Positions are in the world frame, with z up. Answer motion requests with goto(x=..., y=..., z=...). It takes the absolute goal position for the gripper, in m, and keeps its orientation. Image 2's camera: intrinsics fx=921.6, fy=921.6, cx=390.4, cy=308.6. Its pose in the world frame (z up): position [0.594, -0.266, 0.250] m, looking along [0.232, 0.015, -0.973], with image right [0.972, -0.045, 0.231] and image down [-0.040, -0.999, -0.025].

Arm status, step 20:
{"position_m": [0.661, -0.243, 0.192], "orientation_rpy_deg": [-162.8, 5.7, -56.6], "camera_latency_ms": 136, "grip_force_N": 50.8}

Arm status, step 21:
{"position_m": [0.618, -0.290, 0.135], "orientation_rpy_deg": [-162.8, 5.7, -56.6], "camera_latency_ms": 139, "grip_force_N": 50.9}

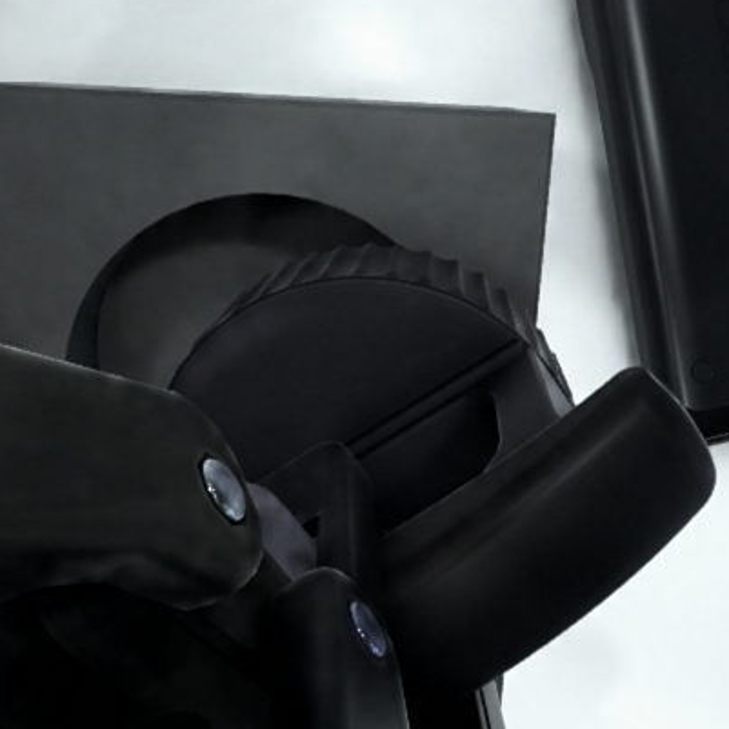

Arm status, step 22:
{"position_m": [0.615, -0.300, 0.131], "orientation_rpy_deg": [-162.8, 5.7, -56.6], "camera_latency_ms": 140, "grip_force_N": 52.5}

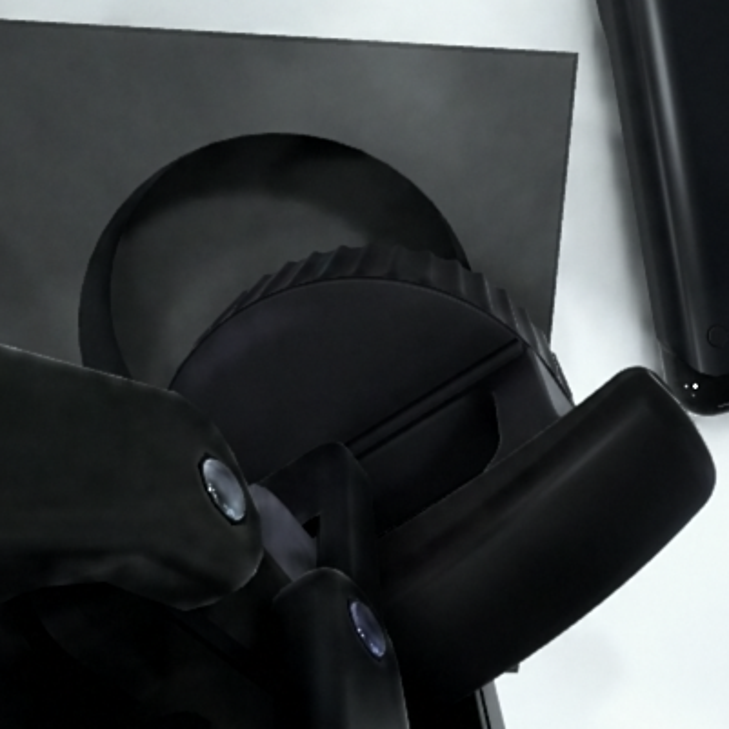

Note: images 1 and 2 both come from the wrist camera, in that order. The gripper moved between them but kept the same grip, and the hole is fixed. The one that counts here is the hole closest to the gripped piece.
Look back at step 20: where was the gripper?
[0.661, -0.243, 0.192]
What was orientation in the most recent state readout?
[-162.8, 5.7, -56.6]
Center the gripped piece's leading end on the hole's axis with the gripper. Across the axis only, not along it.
goto(x=0.598, y=-0.285, z=0.132)
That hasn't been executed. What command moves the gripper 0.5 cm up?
goto(x=0.615, y=-0.300, z=0.136)
